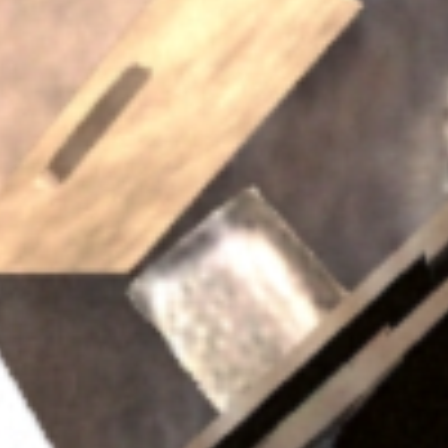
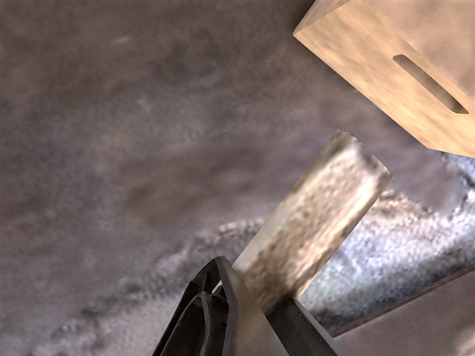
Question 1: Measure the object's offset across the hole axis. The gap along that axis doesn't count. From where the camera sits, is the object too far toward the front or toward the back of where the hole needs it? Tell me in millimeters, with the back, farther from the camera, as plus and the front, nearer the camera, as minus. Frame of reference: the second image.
+1.8 mm
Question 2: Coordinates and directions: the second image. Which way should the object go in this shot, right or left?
It should go right.
